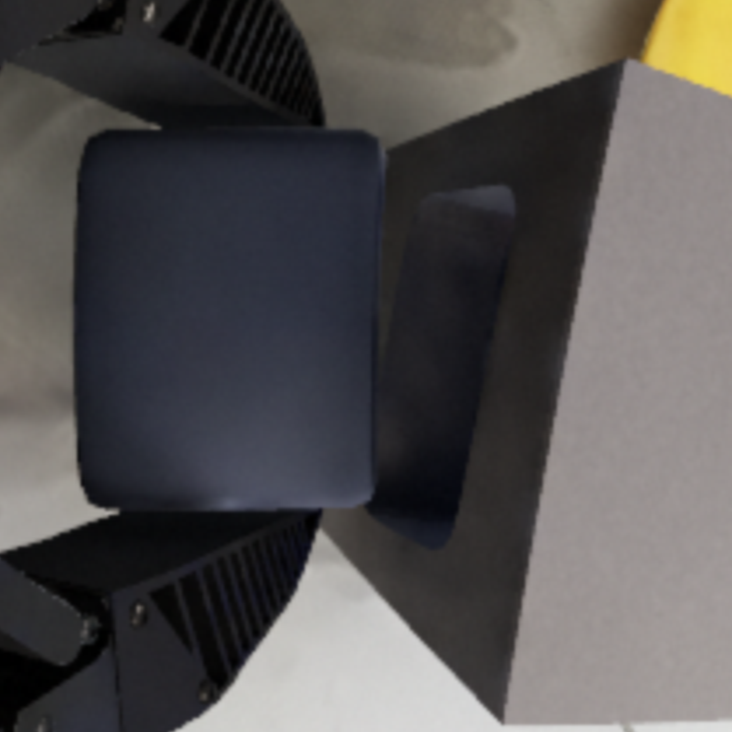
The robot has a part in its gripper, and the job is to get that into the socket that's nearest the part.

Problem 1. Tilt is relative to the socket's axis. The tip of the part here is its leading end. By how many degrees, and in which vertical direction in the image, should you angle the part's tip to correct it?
9° down

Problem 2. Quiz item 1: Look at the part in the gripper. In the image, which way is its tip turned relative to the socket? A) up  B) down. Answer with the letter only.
A

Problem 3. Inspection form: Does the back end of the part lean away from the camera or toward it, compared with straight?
The back end leans 12° away from the camera.

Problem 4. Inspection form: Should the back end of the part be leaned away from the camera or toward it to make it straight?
The back end should be leaned 12° toward the camera.

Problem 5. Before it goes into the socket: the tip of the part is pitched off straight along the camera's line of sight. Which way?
Toward the lens

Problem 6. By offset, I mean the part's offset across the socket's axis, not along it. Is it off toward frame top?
Yes
